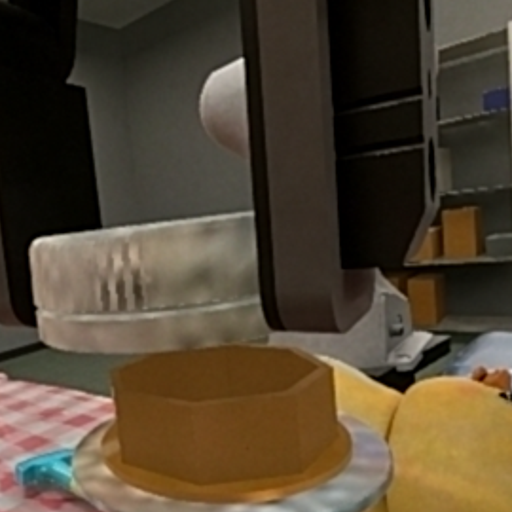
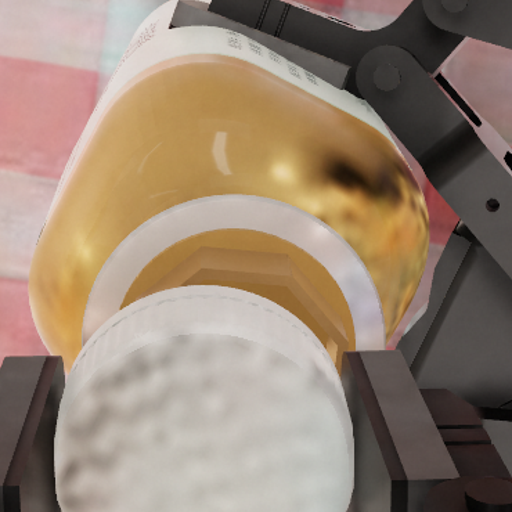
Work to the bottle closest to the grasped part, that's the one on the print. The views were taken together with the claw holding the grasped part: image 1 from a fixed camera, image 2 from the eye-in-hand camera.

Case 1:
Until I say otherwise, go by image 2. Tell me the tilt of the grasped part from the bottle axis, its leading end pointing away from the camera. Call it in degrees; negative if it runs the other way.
-0.2
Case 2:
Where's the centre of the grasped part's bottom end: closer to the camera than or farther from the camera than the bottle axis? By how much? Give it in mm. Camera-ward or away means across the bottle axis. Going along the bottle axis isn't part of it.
farther, 2.9 mm
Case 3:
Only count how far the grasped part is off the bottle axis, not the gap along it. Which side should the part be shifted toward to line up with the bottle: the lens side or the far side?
the lens side
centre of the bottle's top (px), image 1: [211, 367]
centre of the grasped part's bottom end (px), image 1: [168, 320]
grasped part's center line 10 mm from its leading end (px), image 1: [160, 248]
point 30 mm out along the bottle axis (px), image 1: [188, 147]
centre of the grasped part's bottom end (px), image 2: [203, 420]
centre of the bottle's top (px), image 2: [235, 375]
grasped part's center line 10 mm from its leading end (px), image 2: [204, 457]
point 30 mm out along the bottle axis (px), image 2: [242, 484]
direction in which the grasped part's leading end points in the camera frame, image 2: [0.00, -0.19, 0.98]
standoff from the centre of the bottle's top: 7.2 mm
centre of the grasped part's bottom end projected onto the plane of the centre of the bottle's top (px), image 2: [203, 397]
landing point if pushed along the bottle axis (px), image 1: [174, 371]
